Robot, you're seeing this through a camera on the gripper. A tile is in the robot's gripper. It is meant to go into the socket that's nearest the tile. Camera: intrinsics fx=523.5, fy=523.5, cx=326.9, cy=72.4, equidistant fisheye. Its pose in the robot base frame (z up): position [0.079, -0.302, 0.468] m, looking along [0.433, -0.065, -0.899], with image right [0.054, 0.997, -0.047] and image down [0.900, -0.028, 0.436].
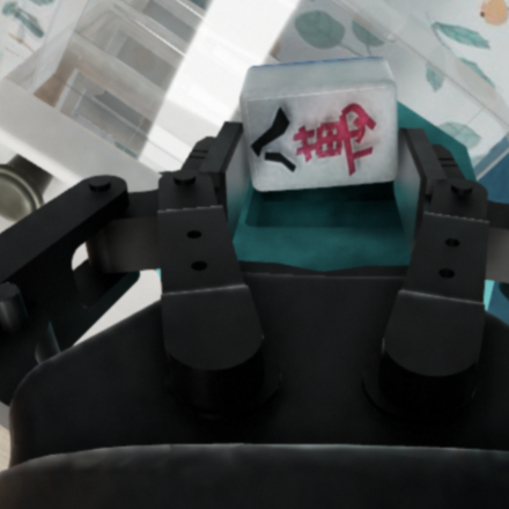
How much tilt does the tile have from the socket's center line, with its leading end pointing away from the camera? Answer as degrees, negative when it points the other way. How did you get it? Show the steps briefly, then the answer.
If it were straight, the tile would be seen about 54° from end-on
It's seen about 57° from end-on
Its tail end leans 57 - 54 = 3° further from the camera, so its leading end points nearer to the camera
Final answer: -3
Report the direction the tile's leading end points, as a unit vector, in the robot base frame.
[1.00, 0.02, 0.06]
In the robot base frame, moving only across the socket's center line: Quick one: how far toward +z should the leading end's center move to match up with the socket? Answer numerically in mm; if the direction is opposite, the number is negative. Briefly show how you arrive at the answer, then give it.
Move to the right ≈ -0.1 mm, along [0.00, 1.00, -0.09]
Move further from the camera ≈ -4.8 mm, along [0.00, -0.09, -1.00]
z: -0.1 × -0.09 + -4.8 × -1.0 = 4.8 mm
Final answer: 4.8
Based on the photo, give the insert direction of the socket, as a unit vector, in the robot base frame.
[1.00, 0.00, 0.00]
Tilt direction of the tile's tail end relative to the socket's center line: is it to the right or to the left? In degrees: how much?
Left, 1 deg
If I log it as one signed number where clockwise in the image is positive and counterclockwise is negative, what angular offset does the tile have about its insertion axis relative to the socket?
-5°
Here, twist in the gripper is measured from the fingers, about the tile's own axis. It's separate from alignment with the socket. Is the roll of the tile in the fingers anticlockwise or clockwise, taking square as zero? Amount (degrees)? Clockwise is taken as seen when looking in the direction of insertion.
Anticlockwise, 2 deg
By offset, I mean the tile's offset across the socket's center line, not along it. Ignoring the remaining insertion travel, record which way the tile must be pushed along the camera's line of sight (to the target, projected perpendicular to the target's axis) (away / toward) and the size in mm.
Toward, 4.8 mm
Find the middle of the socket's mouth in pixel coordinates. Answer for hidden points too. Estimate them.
(326,199)
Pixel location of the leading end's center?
(324,170)
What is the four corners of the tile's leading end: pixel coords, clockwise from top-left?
(259,157), (387,147), (397,183), (254,194)
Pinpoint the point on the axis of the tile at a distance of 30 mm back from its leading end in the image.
(317,82)
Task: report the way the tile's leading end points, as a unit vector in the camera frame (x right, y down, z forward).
[0.07, 0.92, 0.37]
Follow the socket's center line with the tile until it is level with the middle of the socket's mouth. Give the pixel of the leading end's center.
(326,189)
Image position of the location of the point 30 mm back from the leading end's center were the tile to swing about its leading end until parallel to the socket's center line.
(318,85)
